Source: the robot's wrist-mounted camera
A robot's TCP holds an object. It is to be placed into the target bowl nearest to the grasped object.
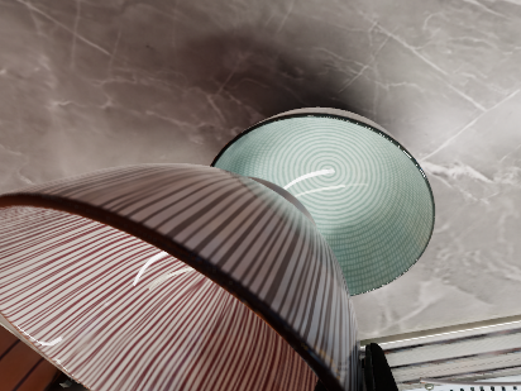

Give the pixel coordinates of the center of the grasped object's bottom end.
(265, 224)
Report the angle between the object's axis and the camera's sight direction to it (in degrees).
52 degrees
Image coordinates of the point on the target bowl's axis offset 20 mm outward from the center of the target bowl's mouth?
(314, 251)
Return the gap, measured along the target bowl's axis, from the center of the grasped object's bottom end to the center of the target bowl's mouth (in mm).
18.8 mm
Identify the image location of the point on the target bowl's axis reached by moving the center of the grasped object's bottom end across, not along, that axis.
(314, 249)
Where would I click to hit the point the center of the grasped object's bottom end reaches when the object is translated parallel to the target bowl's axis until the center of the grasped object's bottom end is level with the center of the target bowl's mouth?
(275, 197)
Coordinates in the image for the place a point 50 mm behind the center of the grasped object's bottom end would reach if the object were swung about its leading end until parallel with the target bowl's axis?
(218, 341)
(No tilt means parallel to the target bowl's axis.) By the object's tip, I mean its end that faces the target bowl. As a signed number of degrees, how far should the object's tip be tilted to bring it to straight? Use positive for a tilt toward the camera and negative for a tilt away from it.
-6°
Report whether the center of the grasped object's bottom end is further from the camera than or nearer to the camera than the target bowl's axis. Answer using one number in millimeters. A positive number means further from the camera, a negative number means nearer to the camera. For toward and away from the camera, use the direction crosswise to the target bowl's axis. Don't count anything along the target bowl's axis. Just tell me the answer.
-7.3
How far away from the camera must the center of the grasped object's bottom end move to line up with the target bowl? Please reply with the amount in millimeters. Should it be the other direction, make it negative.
7.3
